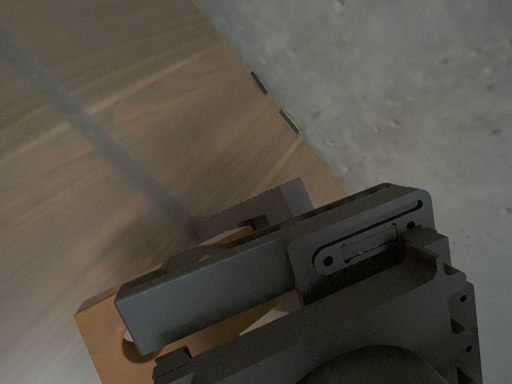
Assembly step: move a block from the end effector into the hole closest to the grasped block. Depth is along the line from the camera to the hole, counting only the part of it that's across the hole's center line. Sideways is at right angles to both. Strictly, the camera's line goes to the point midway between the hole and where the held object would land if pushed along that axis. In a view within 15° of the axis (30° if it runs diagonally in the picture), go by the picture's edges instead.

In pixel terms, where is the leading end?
(253, 262)

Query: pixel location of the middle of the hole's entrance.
(264, 253)

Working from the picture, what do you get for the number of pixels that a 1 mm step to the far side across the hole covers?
0.8

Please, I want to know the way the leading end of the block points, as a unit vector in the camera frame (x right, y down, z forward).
[0.79, -0.34, 0.52]

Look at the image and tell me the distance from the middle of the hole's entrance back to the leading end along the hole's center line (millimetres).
9.5

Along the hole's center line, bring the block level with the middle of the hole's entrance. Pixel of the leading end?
(263, 256)

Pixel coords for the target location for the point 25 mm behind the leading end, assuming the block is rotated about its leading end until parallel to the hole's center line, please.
(225, 281)

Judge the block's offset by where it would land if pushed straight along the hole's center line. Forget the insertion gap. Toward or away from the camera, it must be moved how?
Toward the camera

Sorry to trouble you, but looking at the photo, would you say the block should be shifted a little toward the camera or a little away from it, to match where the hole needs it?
toward

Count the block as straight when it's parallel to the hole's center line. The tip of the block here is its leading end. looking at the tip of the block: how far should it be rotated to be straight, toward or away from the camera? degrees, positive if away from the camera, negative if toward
+6°

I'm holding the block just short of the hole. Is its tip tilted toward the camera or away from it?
Toward the camera.

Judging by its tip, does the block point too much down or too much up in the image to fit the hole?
down

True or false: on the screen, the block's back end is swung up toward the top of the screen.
True

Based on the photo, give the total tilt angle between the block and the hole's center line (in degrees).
6

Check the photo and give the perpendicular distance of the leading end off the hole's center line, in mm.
3.9
